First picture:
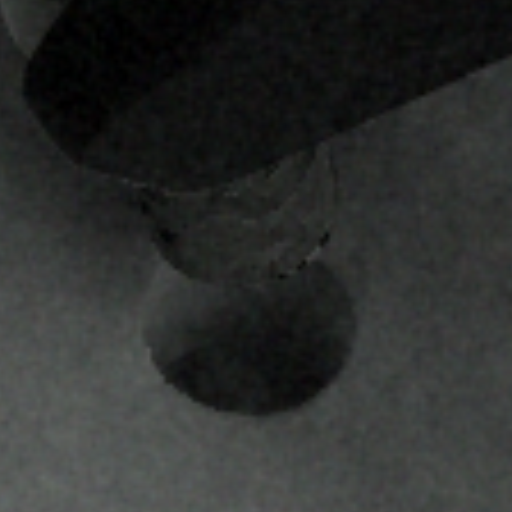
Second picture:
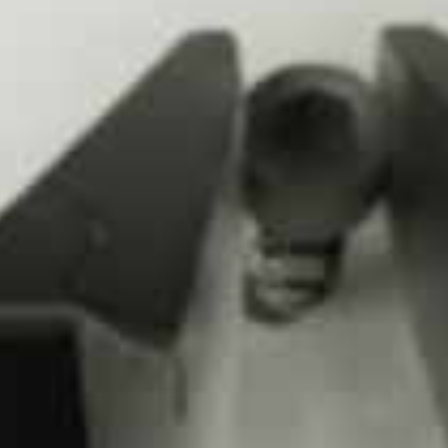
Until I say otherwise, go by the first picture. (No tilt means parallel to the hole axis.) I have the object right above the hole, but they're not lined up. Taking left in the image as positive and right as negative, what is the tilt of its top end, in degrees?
12°

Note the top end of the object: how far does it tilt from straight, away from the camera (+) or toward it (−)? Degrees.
-5°

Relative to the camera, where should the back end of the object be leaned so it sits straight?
Away from the camera

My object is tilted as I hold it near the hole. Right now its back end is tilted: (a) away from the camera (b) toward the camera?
b

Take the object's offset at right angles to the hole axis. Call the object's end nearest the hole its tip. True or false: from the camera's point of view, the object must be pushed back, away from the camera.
False

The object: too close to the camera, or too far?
Too far
